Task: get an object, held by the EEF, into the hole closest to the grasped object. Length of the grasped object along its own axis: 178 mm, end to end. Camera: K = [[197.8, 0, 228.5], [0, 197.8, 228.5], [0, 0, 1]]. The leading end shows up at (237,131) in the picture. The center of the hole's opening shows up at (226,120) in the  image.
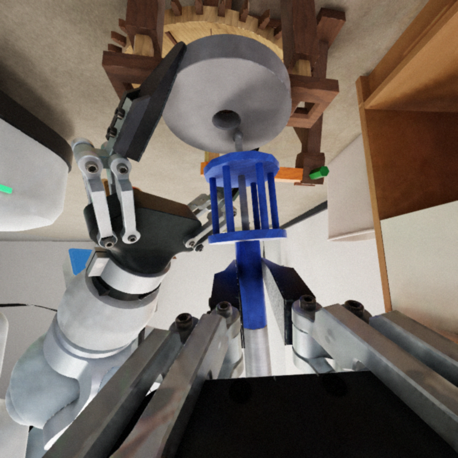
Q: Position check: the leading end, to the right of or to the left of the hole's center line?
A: Right

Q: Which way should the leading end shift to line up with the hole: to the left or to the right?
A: Left

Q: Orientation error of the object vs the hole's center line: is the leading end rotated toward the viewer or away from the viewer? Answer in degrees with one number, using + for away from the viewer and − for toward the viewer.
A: -3.4

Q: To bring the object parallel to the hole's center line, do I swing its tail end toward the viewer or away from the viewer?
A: Toward

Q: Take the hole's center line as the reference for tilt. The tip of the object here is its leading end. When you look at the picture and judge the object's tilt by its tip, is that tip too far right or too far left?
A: The tip is too far left.

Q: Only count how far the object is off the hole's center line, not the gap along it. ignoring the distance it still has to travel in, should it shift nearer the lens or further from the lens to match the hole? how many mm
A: nearer the lens, 9.7 mm

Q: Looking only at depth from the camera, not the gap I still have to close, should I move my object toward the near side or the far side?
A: Toward the near side.
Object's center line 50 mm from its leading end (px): (243,202)
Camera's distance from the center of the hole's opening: 14.5 cm
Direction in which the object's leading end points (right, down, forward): [-0.08, -0.99, 0.11]
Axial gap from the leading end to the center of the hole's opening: 0.7 mm
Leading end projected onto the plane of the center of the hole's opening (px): (237,130)
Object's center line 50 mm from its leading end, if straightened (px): (238,201)
